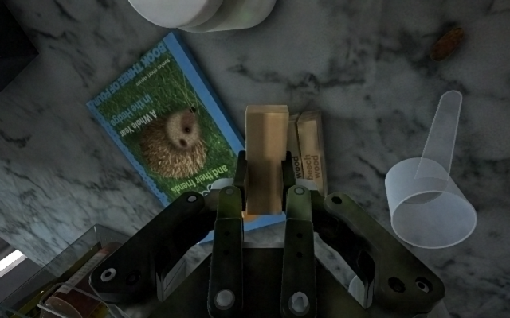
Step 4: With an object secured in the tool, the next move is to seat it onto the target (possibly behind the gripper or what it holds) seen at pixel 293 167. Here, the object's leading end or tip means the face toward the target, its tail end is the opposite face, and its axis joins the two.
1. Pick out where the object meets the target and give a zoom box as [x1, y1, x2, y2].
[130, 0, 370, 240]
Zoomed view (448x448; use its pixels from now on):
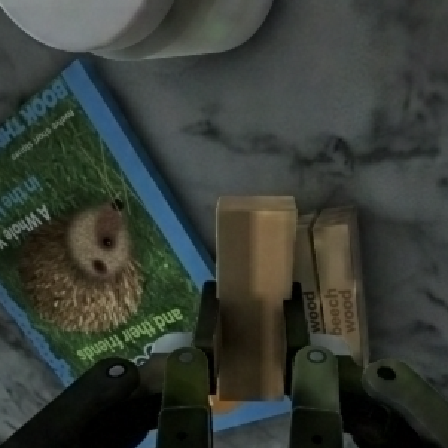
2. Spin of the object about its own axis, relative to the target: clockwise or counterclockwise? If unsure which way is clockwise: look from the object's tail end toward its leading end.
Clockwise
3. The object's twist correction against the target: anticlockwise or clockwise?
The twist correction is anticlockwise.
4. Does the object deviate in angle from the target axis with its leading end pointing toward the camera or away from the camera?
Away
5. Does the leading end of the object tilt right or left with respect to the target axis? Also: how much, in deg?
Left, 14°
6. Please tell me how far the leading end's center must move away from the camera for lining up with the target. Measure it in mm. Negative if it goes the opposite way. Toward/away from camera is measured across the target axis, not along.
13.5
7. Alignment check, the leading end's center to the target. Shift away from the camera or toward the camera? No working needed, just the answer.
Away
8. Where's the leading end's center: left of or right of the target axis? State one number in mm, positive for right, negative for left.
-21.3
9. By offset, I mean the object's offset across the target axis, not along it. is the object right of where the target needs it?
no
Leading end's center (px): [253, 294]
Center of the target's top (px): [304, 313]
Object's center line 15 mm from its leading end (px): [253, 315]
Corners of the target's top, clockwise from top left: [271, 233], [308, 229], [333, 384], [301, 384]
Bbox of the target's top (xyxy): [271, 229, 333, 384]
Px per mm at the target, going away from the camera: 2.0
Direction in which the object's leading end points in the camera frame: [0.04, -0.47, 0.88]
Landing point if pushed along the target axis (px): [269, 266]
